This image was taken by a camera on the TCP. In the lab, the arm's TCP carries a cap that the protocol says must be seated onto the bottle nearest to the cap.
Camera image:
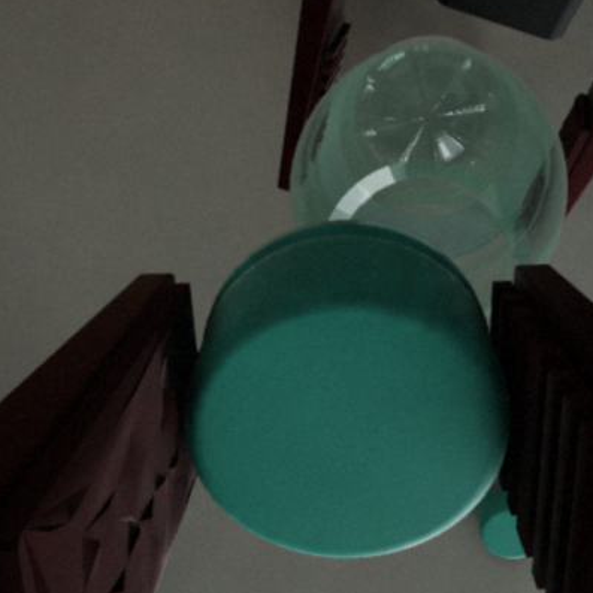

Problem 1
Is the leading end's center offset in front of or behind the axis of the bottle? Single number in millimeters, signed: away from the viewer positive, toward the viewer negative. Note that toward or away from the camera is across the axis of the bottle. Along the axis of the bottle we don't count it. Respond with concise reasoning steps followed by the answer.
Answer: Leading end at (346, 352), bottle at (422, 265)
Gap along the axis ≈ 32.2 mm
Pushed straight on, it lands at (369, 264)
Its miss has a component of 7.0 px away from the viewer
Scale that way ≈ 5.87 px/mm
Offset = 7.0 / 5.87 = 1.2 mm
So: +1.2
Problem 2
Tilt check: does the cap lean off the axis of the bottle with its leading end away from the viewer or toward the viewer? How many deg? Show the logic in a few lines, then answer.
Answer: If it were straight, the cap would be seen about 27° from end-on
It's seen about 30° from end-on
Its tail end leans 30 - 27 = 3° away from the viewer, so its leading end points toward the viewer
So: 3 deg toward
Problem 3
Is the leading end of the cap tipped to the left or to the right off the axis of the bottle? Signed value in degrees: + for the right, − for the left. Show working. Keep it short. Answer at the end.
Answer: Leading end at (346, 352)
10 mm back along its center line: (347, 400)
If it were straight, that would be at (335, 394)
The difference has a component of 12.4 px to the right
At about 9.47 px/mm, that's 12.4 / 9.47 = 1.3 mm
Its tail end leans asin(1.3 / 10) = 7° that way, so its leading end points to the left
So: -7
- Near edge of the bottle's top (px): (440, 161)
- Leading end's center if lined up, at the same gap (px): (419, 354)
